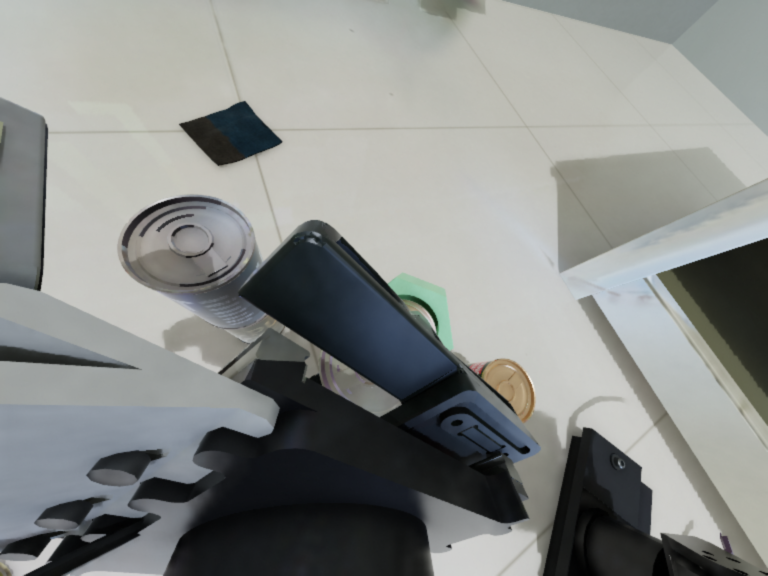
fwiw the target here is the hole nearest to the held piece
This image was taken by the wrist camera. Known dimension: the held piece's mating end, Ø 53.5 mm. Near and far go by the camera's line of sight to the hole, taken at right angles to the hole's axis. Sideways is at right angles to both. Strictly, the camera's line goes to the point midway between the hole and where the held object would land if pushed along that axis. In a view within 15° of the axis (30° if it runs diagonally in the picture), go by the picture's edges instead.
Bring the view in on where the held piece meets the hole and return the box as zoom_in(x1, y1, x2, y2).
zoom_in(340, 240, 460, 360)
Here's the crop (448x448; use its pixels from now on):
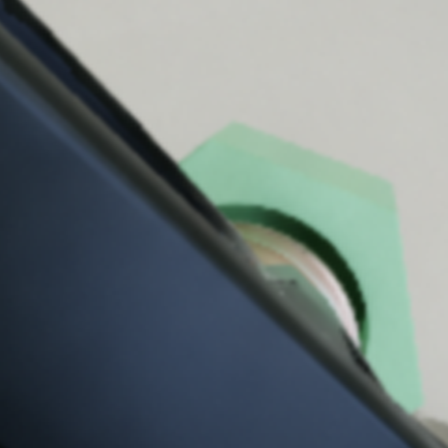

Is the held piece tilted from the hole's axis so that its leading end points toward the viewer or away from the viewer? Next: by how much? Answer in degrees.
2 degrees away

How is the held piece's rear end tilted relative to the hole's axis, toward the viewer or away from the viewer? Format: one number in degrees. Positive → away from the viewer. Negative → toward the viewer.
-2

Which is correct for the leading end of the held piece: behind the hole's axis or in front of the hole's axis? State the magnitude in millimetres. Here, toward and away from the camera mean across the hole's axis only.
0.5 mm in front

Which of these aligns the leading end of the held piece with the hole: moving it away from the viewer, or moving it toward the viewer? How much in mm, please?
0.5 mm away

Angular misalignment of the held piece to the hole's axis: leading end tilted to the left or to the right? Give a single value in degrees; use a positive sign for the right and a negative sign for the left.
7
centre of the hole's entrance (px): (240, 326)

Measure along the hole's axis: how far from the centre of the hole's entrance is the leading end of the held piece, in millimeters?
Hard to tell from this far: roughly 2 to 24 mm. A closer look would settle it.
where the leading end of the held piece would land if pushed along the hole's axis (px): (243, 324)
